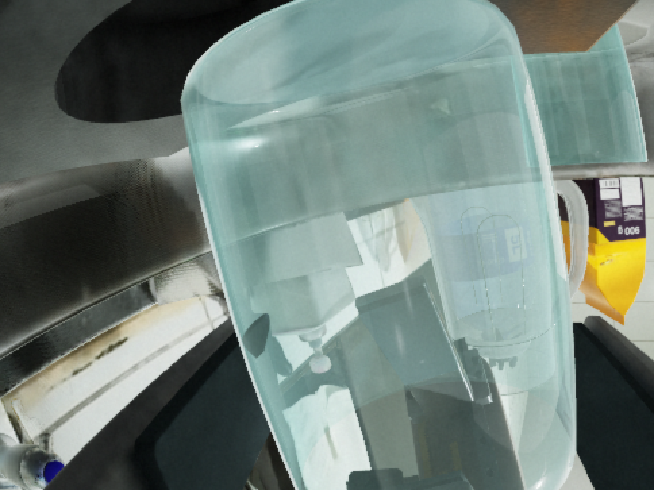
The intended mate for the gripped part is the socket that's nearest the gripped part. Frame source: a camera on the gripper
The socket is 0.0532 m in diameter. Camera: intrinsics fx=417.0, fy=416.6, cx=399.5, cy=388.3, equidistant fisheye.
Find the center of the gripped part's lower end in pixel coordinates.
(345, 55)
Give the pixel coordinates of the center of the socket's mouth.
(231, 56)
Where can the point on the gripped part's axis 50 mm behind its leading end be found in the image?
(411, 346)
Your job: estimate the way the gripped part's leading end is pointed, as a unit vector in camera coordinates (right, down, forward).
[-0.21, -0.87, -0.45]
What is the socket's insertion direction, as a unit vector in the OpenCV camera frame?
[-0.20, -0.87, -0.46]
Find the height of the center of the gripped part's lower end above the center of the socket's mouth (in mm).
4.3 mm
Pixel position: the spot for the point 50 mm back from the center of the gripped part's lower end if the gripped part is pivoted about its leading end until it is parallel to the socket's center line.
(408, 345)
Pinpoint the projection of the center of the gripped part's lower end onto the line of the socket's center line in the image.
(235, 79)
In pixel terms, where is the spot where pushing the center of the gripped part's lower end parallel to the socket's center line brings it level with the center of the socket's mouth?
(339, 32)
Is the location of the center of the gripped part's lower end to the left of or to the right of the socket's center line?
Right
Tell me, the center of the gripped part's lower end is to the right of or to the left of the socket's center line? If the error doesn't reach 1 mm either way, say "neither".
Right
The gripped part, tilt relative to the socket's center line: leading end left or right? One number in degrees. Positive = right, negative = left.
0
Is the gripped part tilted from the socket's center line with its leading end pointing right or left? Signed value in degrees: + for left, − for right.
0
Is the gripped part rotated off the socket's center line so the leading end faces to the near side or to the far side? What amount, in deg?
Far side, 1°
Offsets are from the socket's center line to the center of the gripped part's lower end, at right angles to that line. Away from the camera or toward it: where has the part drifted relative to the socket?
Away from it
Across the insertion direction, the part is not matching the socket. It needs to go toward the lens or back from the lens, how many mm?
Toward the lens, 1.2 mm.
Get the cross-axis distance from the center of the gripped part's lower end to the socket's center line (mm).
16.9 mm
